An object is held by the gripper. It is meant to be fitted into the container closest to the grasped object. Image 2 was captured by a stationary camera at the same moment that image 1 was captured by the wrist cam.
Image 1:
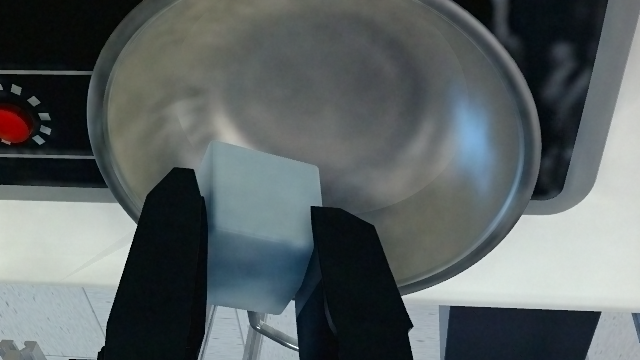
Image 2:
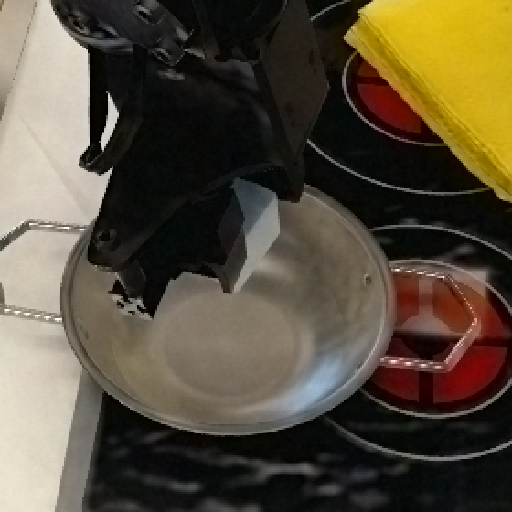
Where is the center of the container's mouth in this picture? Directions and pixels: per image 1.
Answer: (307, 166)
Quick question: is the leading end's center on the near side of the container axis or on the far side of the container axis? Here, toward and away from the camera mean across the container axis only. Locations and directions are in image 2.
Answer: far side
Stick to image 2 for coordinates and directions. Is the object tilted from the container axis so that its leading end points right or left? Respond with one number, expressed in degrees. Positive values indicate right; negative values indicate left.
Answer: 4.5
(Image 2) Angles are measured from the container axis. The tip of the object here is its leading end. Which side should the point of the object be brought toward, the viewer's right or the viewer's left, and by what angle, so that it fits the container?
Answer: The viewer's left, 4.5°
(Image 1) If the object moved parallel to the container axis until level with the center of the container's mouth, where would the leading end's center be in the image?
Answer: (250, 175)
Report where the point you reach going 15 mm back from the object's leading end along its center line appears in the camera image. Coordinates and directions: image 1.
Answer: (248, 242)
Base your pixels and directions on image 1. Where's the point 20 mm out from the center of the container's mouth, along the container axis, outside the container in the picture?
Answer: (296, 232)
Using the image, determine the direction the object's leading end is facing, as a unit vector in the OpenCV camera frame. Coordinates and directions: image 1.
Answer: [-0.09, -0.72, 0.69]
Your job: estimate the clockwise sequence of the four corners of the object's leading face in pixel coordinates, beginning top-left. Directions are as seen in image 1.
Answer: (211, 136), (320, 164), (276, 235), (176, 214)
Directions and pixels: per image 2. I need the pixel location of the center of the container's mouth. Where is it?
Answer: (229, 289)
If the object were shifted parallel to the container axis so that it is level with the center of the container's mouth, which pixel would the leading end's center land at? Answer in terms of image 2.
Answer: (223, 253)
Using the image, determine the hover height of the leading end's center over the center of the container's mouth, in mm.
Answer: 4.8
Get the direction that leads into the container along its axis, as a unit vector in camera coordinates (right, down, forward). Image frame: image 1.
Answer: [0.10, -0.68, 0.73]
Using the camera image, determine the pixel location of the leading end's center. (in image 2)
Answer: (223, 243)
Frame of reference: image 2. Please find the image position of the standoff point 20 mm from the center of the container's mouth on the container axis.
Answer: (231, 246)
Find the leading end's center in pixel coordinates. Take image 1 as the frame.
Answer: (246, 190)
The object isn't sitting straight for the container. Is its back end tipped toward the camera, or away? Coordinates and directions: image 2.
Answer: Toward
